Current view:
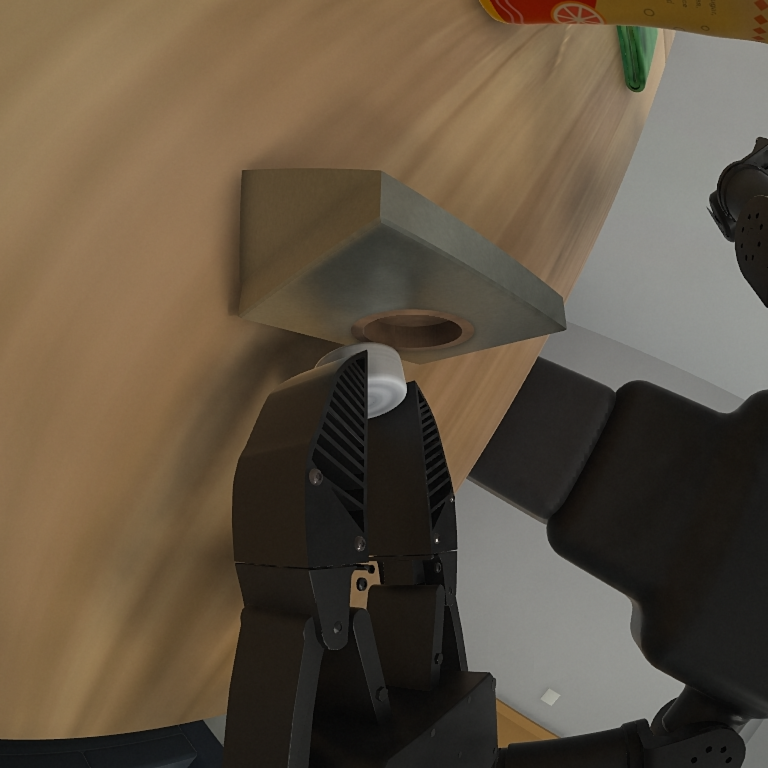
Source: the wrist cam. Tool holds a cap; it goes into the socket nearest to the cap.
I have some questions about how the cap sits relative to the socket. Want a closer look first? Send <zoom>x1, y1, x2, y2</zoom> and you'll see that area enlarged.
<zoom>200, 240, 490, 530</zoom>
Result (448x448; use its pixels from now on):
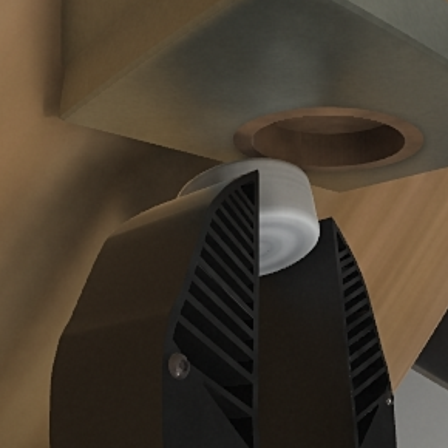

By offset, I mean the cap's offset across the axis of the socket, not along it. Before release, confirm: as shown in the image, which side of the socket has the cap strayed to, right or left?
Left

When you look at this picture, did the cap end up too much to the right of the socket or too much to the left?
left

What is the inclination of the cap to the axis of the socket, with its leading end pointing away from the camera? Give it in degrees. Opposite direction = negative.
18

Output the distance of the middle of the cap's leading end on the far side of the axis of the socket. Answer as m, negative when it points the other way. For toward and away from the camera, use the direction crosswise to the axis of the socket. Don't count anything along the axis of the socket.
0.0154

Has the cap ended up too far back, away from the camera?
Yes

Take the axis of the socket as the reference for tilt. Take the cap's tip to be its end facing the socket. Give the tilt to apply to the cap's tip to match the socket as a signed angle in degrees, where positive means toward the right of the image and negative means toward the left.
+13°

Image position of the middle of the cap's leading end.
(242, 198)

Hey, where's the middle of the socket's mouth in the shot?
(328, 143)

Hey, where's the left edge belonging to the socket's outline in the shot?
(251, 142)

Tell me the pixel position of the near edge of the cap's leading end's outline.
(233, 159)

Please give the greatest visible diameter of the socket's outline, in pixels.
153 px

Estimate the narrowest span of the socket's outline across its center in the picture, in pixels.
51 px

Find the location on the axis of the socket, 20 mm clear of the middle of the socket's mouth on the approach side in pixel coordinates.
(327, 238)

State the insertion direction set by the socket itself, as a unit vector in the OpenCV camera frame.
[0.02, -0.98, 0.21]

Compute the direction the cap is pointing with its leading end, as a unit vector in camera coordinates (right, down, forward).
[-0.22, -0.85, 0.48]

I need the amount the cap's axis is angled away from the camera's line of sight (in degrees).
58°

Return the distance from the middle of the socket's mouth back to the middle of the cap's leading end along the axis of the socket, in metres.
0.0083 m

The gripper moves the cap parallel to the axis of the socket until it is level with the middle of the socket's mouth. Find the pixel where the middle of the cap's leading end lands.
(244, 164)
